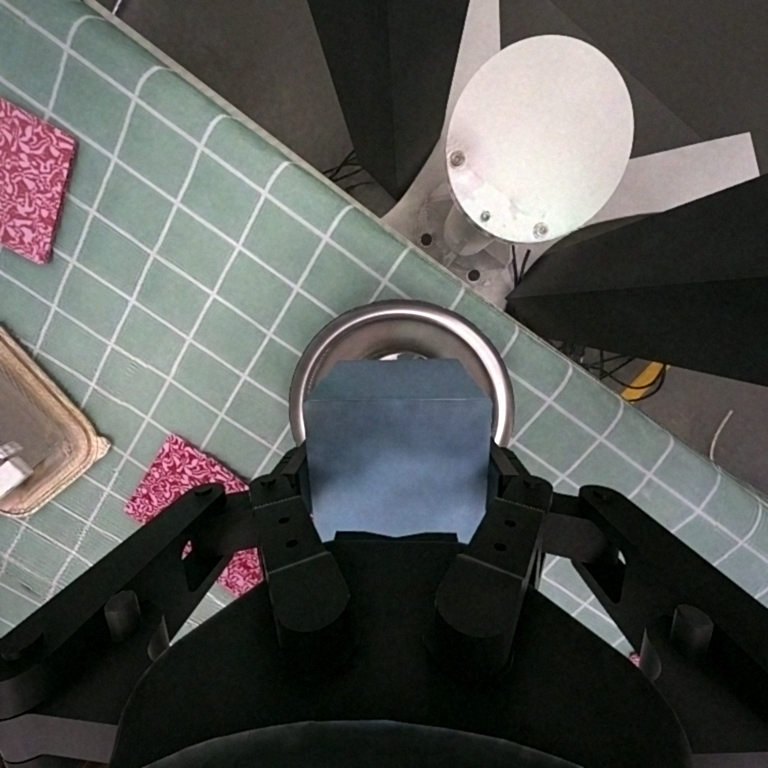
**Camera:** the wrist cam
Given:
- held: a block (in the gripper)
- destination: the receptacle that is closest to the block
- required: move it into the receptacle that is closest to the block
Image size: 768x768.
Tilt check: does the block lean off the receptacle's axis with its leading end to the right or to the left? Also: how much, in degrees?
left, 1°
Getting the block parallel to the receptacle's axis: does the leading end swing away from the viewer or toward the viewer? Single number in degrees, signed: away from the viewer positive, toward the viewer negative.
+3
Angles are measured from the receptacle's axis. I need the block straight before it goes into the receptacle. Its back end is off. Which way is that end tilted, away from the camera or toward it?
Away from the camera.
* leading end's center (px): x=398, y=418
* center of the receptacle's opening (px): x=399, y=415
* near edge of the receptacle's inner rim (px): x=404, y=301
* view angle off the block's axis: 23°
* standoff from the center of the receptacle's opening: 5.9 mm
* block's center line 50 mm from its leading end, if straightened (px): x=396, y=456
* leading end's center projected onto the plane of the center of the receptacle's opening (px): x=398, y=415
